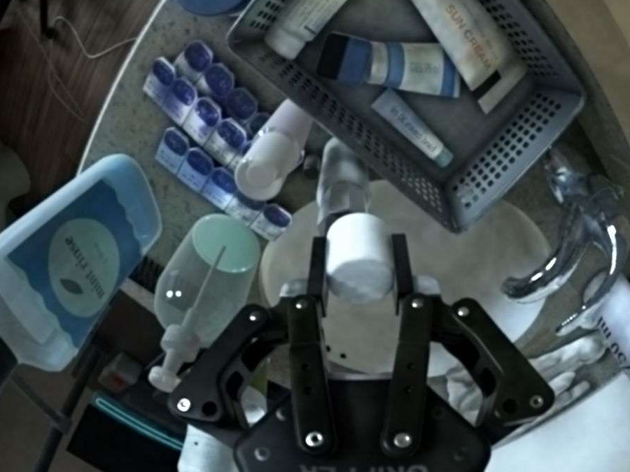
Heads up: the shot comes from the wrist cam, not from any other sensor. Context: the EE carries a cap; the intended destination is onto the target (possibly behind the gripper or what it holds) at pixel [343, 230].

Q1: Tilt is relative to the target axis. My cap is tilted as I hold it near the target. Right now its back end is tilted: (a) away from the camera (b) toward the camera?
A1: a

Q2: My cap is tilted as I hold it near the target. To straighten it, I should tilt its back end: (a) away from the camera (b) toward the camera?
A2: b

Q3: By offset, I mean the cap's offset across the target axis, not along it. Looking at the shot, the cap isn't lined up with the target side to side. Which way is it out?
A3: Right

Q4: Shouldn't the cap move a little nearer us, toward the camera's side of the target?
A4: Yes

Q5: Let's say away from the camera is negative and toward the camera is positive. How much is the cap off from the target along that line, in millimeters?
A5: -3 mm

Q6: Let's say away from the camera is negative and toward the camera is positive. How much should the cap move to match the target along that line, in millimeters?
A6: +3 mm
